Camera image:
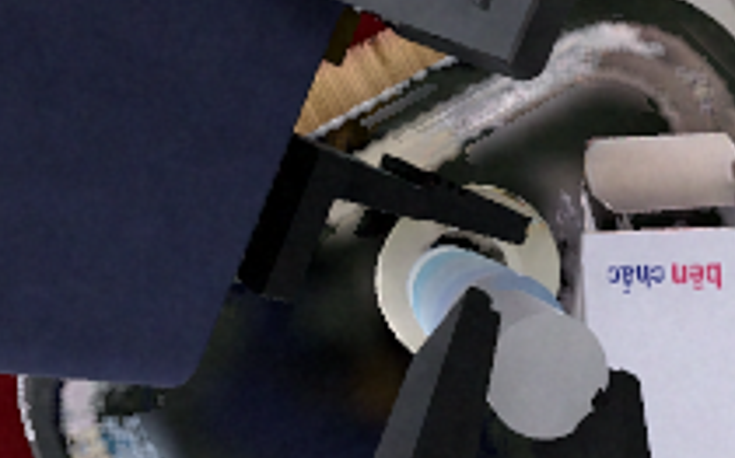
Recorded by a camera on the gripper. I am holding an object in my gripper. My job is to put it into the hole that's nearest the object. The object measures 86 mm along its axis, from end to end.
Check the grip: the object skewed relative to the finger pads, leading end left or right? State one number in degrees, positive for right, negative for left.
0

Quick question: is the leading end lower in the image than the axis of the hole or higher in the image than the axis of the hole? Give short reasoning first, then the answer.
Leading end at [447, 287], hole at [470, 276]
Gap along the axis ≈ 2.9 mm
Pushed straight in, it lands at [446, 287]
Its miss has a component of 11.3 px down in the image
Scale that way ≈ 3.85 px/mm
Offset = 11.3 / 3.85 = 2.9 mm
=> lower

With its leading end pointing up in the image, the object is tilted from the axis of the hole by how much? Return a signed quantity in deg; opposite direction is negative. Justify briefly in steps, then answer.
Leading end at [447, 287]
50 mm back along its center line: [488, 324]
If it were straight, that would be at [483, 291]
The difference has a component of 33.2 px down in the image
At about 5.51 px/mm, that's 33.2 / 5.51 = 6.0 mm
Its back end leans asin(6.0 / 50) = 7° that way, so its leading end points up in the image
=> 7

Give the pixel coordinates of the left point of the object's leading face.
[405, 287]

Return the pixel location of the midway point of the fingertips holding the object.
[524, 367]

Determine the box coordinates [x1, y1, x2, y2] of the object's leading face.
[407, 246, 487, 328]

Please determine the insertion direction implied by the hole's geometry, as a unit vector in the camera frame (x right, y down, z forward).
[-0.11, 0.00, 0.99]

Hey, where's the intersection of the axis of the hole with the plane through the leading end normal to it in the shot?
[472, 276]

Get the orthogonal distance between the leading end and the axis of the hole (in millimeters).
7.1 mm
